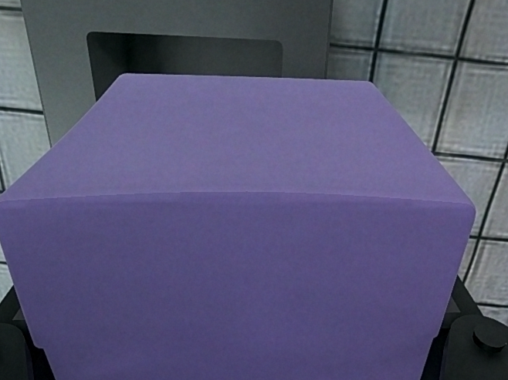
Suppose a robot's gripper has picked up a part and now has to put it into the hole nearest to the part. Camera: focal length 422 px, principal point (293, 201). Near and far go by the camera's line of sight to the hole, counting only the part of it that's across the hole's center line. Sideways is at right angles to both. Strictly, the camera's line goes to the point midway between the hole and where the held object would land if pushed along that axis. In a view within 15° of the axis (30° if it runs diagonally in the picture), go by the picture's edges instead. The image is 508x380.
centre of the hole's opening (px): (189, 129)
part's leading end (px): (249, 184)
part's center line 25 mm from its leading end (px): (248, 230)
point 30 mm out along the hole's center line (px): (168, 154)
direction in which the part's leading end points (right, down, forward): [-0.08, -0.53, 0.85]
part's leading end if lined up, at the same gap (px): (159, 165)
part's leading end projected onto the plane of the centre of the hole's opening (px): (259, 144)
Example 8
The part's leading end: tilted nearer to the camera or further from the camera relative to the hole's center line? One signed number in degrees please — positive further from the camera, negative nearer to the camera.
-3
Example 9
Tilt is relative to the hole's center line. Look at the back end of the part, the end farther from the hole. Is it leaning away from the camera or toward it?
Away
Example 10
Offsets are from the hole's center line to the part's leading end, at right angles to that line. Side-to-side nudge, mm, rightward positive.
-27.1 mm
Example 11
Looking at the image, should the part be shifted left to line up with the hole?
Yes
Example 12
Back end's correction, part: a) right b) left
b
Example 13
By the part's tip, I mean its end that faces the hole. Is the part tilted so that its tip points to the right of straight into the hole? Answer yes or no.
no
